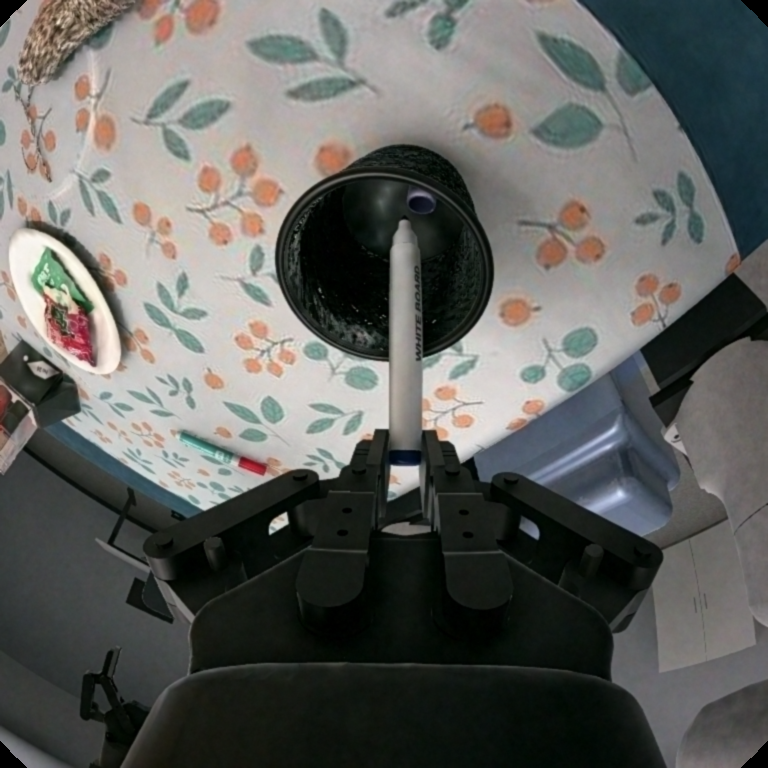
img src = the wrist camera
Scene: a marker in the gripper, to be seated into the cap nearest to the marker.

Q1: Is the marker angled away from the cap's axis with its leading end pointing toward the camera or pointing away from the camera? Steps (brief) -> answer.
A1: If it were straight, the marker would be seen about 51° from end-on
It's seen about 46° from end-on
Its back end leans 51 - 46 = 5° toward the camera, so its leading end points away from the camera
Final answer: Away
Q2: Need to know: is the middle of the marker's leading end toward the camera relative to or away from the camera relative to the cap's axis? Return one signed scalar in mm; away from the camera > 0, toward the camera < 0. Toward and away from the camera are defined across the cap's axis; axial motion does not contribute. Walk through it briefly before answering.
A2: Leading end at (404, 215), cap at (420, 204)
Gap along the axis ≈ 3.1 mm
Pushed straight in, it lands at (405, 211)
Its miss has a component of 9.2 px away from the camera
Scale that way ≈ 1.13 px/mm
Offset = 9.2 / 1.13 = 8.1 mm
Final answer: +8.1
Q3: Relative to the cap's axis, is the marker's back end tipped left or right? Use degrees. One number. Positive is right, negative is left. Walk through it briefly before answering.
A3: Leading end at (404, 215)
50 mm back along its center line: (405, 290)
If it were straight, that would be at (391, 293)
The difference has a component of 12.9 px right
At about 2.05 px/mm, that's 12.9 / 2.05 = 6.3 mm
Its back end leans asin(6.3 / 50) = 7° that way, so its leading end points left
Final answer: +7
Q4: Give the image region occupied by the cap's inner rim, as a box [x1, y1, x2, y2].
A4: [408, 196, 433, 212]
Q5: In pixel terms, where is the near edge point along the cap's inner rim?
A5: (422, 196)
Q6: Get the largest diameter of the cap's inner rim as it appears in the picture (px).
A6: 25 px
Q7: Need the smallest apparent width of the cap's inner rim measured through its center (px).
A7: 16 px
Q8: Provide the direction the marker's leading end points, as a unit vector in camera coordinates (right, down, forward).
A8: [0.02, -0.95, 0.30]
